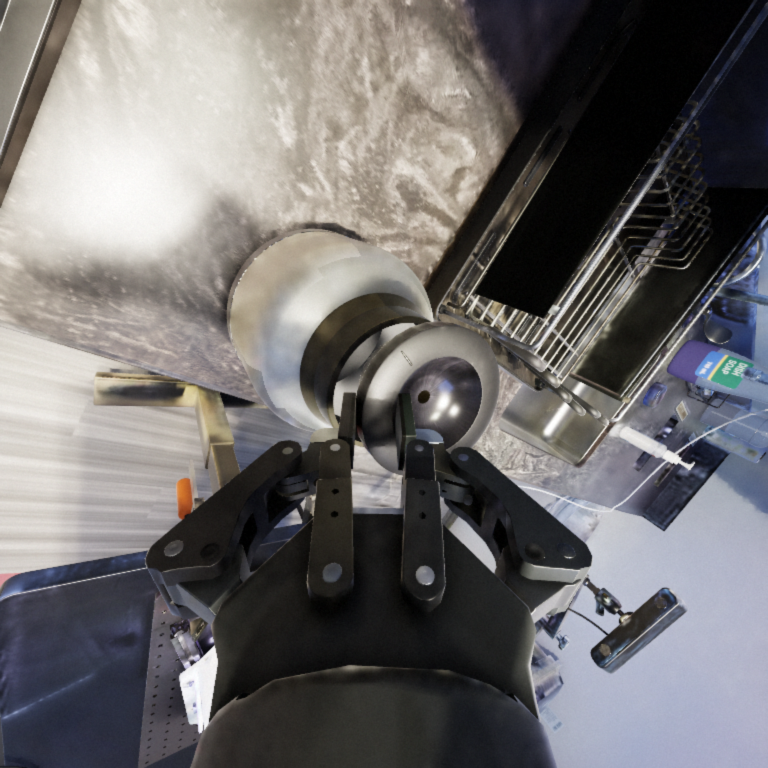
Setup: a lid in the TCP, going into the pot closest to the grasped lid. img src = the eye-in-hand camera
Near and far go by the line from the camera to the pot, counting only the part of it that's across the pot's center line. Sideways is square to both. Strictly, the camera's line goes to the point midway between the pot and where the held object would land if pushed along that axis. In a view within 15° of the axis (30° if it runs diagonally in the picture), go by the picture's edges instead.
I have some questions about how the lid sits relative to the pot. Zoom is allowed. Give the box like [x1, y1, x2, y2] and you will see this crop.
[230, 250, 480, 500]
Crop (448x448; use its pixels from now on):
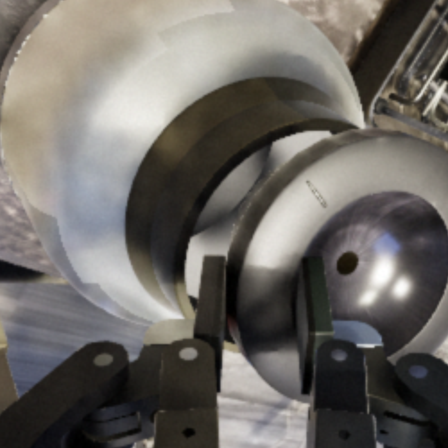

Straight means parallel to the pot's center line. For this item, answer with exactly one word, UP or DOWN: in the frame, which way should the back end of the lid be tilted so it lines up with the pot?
DOWN

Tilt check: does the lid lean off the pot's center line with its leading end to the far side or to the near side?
far side

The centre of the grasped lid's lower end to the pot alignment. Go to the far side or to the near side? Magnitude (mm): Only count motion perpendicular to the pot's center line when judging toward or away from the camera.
far side, 5 mm

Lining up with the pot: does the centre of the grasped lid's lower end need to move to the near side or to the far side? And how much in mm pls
far side, 5 mm

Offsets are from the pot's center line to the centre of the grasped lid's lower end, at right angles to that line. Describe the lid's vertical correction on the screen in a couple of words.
Move it down

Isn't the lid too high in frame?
Yes
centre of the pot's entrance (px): (297, 246)
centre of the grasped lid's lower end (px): (310, 237)
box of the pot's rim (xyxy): [185, 130, 392, 347]
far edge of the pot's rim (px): (356, 295)
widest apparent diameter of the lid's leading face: 176 px
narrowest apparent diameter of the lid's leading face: 143 px
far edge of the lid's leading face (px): (361, 280)
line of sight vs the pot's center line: 44°
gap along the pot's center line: 8 mm
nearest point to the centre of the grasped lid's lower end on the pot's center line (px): (308, 256)
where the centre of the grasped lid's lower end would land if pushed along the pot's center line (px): (299, 228)
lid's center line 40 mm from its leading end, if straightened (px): (378, 294)
